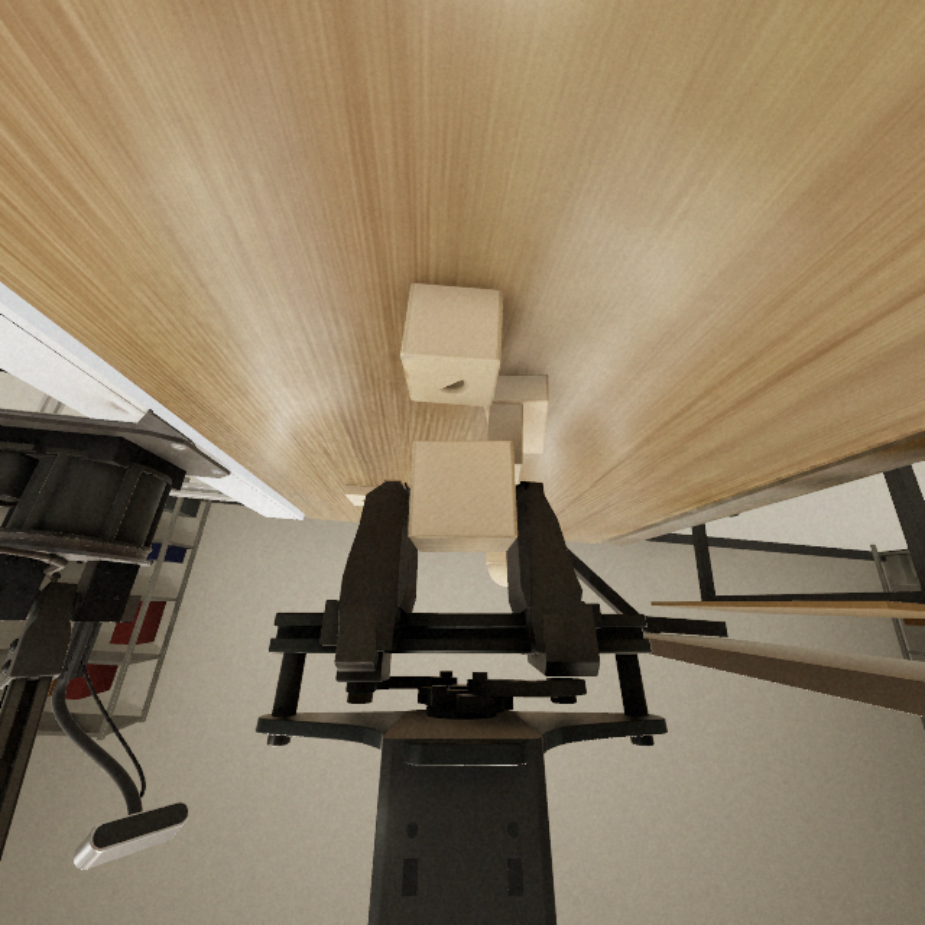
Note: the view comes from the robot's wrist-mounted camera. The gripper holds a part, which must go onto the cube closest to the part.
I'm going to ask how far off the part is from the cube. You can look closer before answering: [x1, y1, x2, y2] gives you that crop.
[380, 320, 670, 610]
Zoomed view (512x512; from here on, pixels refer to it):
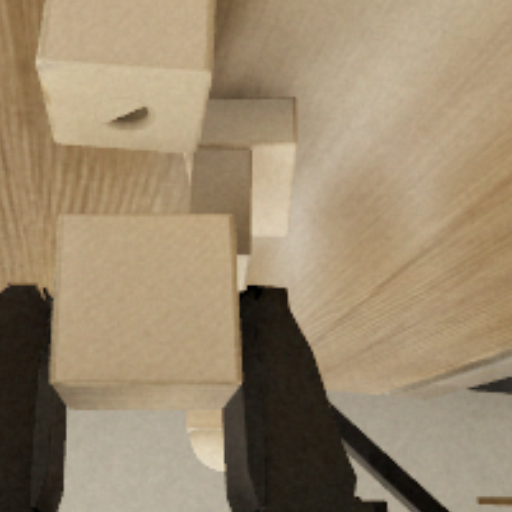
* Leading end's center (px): x=146, y=243
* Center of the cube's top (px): x=124, y=114
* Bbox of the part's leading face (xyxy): [57, 211, 237, 269]
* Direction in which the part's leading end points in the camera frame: [0.00, -0.94, 0.35]
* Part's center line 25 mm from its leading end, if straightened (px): x=137, y=372
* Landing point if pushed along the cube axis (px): x=154, y=136
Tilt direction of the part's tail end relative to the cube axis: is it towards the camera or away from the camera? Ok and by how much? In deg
Towards, 0.6°
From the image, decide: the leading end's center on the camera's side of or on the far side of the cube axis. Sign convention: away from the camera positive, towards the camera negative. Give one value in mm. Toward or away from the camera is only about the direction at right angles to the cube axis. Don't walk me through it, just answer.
7.2
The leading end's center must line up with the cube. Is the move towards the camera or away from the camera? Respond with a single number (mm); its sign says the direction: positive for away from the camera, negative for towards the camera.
-7.2
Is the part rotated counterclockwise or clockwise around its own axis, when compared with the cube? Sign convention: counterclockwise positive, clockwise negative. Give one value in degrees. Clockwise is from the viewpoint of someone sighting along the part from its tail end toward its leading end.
1.3
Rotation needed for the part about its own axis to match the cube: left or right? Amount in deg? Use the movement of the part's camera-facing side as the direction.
Right, 1.3°
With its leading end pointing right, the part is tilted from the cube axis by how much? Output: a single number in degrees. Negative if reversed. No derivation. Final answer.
-4.0
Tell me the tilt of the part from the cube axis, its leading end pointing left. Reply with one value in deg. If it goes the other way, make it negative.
4.0
